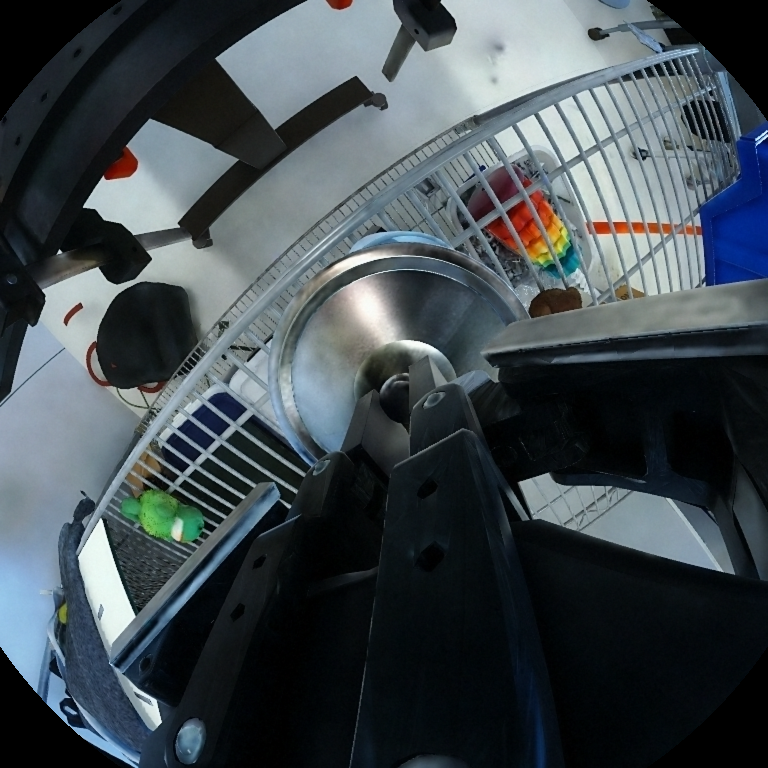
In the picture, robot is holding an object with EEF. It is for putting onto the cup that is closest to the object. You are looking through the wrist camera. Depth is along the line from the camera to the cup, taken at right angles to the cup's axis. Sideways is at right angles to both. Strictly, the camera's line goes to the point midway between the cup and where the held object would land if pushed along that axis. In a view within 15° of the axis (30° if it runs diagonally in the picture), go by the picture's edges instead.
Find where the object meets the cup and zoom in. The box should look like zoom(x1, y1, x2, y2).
zoom(230, 160, 610, 540)
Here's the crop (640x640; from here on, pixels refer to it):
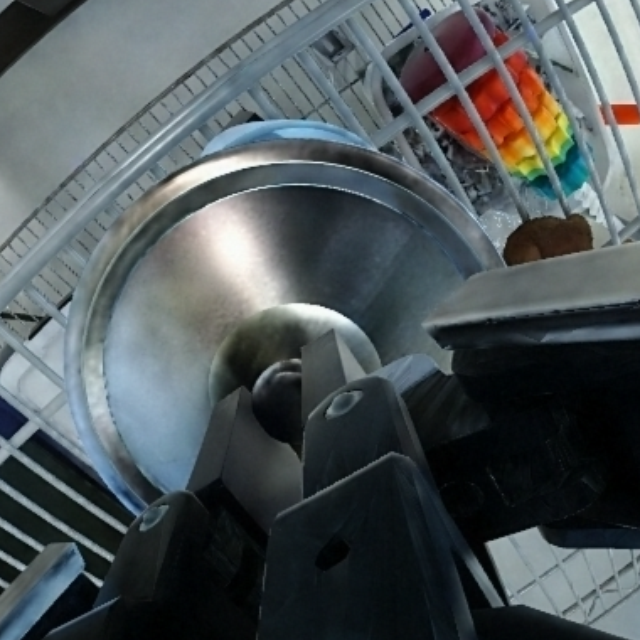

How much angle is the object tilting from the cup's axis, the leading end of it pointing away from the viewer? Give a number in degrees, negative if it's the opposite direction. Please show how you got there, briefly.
Leading end at (296, 382)
10 mm back along its center line: (297, 401)
If it were straight, that would be at (307, 409)
The difference has a component of 10.7 px toward the viewer
At about 4.17 px/mm, that's 10.7 / 4.17 = 2.6 mm
Its tail end leans asin(2.6 / 10) = 15° that way, so its leading end points away from the viewer
Answer: 15

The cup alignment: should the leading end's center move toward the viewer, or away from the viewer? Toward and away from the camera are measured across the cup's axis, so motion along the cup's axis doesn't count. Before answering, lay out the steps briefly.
Leading end at (296, 382), cup at (298, 238)
Gap along the axis ≈ 13.3 mm
Pushed straight on, it lands at (283, 351)
Its miss has a component of 92.3 px away from the viewer
Scale that way ≈ 4.11 px/mm
Offset = 92.3 / 4.11 = 22.5 mm
Answer: toward

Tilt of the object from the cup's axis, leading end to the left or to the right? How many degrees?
5 degrees right

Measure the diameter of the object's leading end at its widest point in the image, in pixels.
395

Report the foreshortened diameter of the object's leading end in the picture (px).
367
